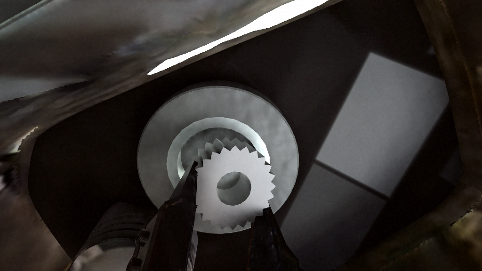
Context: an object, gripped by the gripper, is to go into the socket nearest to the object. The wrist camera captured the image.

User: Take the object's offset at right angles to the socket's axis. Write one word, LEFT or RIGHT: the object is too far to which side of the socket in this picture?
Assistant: RIGHT
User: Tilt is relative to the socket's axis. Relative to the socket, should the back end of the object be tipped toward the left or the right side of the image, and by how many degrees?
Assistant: Toward the left side, 11.5 degrees
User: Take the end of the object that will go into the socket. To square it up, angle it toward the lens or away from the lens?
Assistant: Toward the lens
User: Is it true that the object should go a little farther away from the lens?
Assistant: No
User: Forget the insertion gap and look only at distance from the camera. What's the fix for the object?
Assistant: Move it toward the camera.
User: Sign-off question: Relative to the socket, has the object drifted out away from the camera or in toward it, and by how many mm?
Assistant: Out away from the camera, 1.0 mm
